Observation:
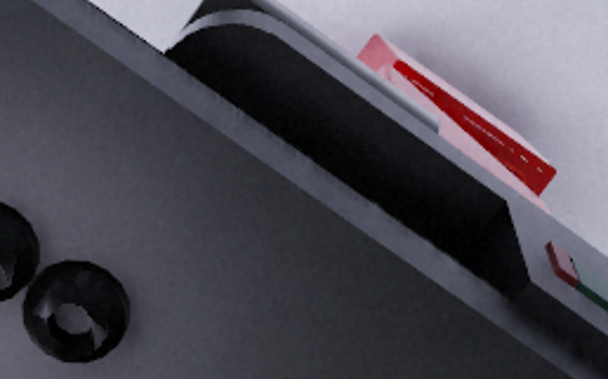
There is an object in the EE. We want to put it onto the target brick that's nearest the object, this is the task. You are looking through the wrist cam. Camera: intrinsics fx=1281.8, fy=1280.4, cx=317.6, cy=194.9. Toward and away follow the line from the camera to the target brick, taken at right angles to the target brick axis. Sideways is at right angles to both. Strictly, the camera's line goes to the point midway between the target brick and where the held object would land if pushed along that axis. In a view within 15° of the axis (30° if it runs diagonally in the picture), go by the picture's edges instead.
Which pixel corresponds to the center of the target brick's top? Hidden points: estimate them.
[420, 203]
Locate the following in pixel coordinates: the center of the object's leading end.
[392, 212]
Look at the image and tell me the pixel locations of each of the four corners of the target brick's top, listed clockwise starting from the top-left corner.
[403, 72], [551, 177], [437, 324], [287, 229]
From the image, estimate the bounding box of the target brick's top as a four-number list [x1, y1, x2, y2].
[287, 72, 551, 324]
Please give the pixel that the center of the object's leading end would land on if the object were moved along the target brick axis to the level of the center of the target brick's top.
[381, 193]
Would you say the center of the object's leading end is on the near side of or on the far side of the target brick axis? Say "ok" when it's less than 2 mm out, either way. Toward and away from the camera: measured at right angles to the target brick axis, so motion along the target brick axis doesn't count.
near side
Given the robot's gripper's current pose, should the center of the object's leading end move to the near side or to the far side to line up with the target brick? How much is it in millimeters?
far side, 4.6 mm
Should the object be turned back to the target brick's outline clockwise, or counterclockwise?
counterclockwise
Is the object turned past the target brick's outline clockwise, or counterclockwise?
clockwise
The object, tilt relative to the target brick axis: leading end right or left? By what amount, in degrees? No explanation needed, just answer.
right, 9 deg
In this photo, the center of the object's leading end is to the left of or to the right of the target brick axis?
left
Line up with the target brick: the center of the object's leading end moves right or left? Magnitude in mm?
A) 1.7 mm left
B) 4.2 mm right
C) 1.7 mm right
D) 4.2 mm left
B
